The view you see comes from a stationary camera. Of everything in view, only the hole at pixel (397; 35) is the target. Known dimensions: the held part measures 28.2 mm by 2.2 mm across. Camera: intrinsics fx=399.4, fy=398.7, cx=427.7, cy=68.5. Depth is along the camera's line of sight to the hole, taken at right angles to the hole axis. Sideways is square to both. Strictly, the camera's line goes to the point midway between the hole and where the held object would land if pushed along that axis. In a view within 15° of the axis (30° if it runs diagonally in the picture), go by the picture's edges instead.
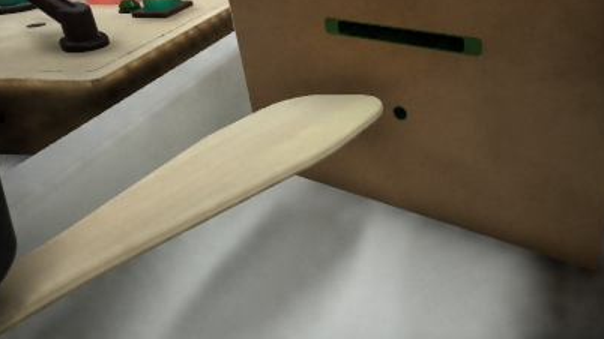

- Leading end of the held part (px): (342, 98)
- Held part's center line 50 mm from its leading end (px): (71, 259)
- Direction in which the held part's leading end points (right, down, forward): [0.40, -0.29, 0.87]
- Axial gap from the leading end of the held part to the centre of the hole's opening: 6.1 mm
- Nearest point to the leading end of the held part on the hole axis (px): (382, 45)
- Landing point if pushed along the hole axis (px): (357, 86)
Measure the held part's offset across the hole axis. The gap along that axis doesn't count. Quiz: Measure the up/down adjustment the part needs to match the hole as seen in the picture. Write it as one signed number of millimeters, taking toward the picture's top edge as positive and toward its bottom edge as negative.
+4.0 mm
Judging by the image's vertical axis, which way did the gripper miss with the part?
Down
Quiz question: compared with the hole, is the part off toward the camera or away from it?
Away from it
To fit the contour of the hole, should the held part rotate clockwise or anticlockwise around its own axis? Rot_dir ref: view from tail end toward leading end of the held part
Clockwise
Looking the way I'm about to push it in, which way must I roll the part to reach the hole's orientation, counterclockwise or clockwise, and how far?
Clockwise, 11°.
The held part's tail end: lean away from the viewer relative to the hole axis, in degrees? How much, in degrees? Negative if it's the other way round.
-3
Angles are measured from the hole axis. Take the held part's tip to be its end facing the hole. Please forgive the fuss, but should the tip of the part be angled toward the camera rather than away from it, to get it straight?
Yes
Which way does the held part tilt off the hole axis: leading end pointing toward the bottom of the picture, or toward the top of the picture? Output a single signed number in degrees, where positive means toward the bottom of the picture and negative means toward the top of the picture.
+5
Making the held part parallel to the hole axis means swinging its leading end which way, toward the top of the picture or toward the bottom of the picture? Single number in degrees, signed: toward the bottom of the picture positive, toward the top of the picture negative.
-5
